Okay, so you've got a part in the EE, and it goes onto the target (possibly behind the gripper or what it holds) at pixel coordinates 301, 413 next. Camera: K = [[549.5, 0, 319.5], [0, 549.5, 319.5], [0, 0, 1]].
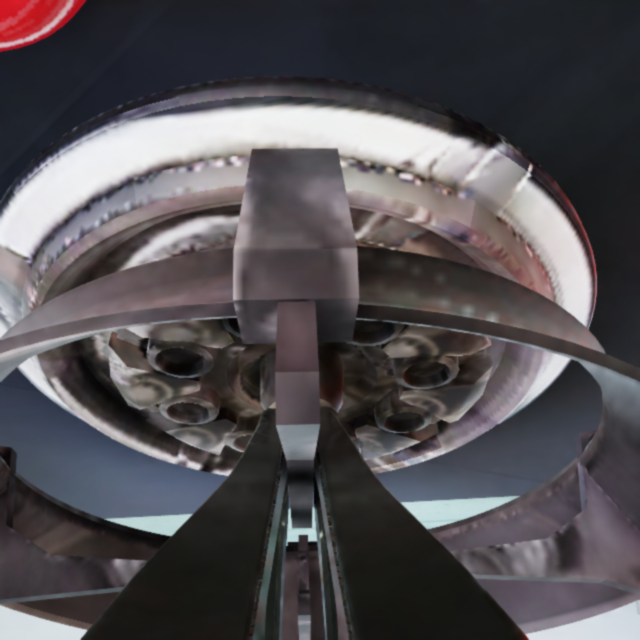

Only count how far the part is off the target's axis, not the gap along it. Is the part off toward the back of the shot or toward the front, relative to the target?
Toward the front
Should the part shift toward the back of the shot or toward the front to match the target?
Toward the back
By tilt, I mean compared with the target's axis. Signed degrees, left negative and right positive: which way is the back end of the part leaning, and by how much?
+2°
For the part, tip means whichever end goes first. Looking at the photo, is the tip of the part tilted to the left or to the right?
To the left.
